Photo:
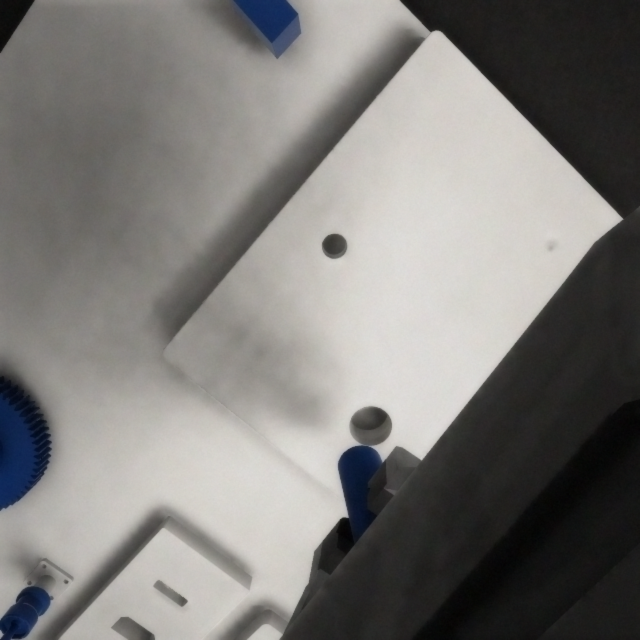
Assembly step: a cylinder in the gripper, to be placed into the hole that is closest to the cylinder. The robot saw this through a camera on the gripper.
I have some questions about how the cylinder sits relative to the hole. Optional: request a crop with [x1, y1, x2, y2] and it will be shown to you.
[240, 370, 420, 550]
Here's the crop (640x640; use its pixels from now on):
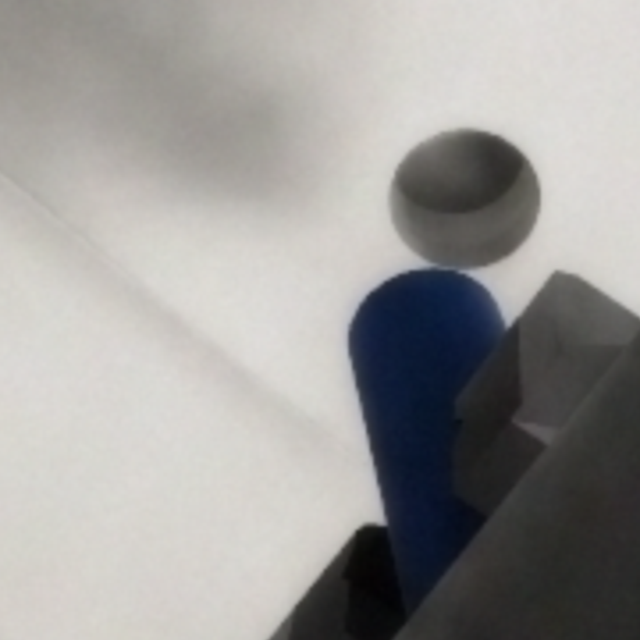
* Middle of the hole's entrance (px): (464, 200)
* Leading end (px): (424, 333)
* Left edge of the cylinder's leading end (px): (347, 348)
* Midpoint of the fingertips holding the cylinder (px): (487, 490)
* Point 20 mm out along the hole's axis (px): (480, 289)
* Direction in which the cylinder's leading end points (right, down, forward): [-0.10, -0.31, 0.94]
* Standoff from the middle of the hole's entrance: 21.0 mm
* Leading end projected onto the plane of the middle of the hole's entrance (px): (413, 235)
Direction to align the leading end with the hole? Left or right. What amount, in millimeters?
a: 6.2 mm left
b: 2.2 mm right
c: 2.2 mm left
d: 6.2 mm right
d
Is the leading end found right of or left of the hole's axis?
Left
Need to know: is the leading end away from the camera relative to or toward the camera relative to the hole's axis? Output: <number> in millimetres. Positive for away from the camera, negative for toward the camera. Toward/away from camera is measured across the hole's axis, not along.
3.5
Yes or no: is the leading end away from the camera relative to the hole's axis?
Yes
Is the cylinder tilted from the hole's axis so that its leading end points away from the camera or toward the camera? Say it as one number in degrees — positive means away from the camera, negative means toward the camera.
-5.7
